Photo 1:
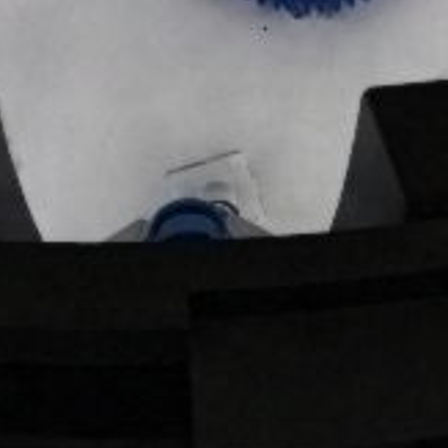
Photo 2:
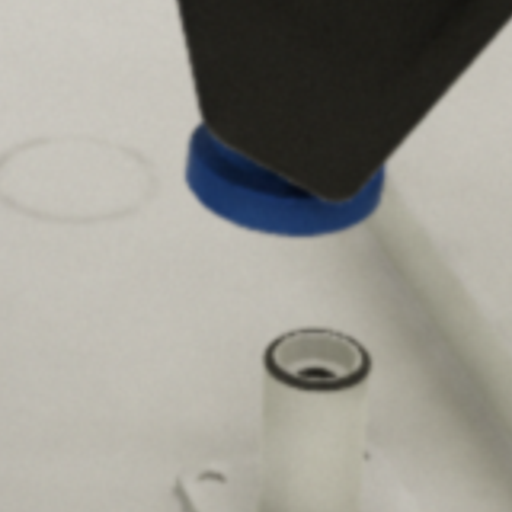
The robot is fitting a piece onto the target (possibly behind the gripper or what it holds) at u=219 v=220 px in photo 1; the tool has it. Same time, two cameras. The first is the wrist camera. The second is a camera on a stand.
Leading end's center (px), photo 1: (188, 233)
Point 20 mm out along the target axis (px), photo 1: (222, 254)
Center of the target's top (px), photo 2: (317, 356)
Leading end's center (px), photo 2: (283, 189)
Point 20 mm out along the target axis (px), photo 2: (330, 133)
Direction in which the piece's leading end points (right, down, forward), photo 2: [-0.16, 0.80, 0.58]
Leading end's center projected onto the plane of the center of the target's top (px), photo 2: (273, 397)
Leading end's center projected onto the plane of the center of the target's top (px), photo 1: (188, 204)

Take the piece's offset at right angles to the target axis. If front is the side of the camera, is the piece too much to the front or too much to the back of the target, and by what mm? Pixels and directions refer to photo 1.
Too much to the front, 4 mm.

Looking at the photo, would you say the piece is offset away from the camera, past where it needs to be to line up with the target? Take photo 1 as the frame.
No

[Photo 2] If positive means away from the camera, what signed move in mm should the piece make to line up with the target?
+6 mm
